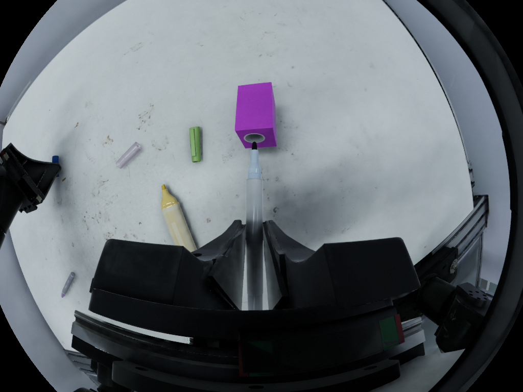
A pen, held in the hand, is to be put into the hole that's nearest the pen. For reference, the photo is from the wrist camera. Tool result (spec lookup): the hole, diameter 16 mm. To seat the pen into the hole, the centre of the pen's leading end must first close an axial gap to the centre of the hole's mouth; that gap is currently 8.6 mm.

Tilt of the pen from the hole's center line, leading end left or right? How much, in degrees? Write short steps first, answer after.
Leading end at (254, 141)
50 mm back along its center line: (254, 204)
If it were straight, that would be at (253, 203)
The difference has a component of 0.6 px right
At about 1.33 px/mm, that's 0.6 / 1.33 = 0.5 mm
Its tail end leans asin(0.5 / 50) = 1° that way, so its leading end points left
=> left, 1°
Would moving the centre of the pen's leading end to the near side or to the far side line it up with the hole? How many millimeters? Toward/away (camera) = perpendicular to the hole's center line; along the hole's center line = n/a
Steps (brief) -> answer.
Leading end at (254, 141), hole at (254, 138)
Gap along the axis ≈ 8.6 mm
Pushed straight in, it lands at (254, 132)
Its miss has a component of 5.8 px to the near side
Scale that way ≈ 0.54 px/mm
Offset = 5.8 / 0.54 = 10.7 mm
=> far side, 10.7 mm
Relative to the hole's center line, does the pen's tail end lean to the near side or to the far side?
far side
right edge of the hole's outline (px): (263, 138)
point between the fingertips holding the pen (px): (254, 218)
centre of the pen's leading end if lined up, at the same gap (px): (254, 147)
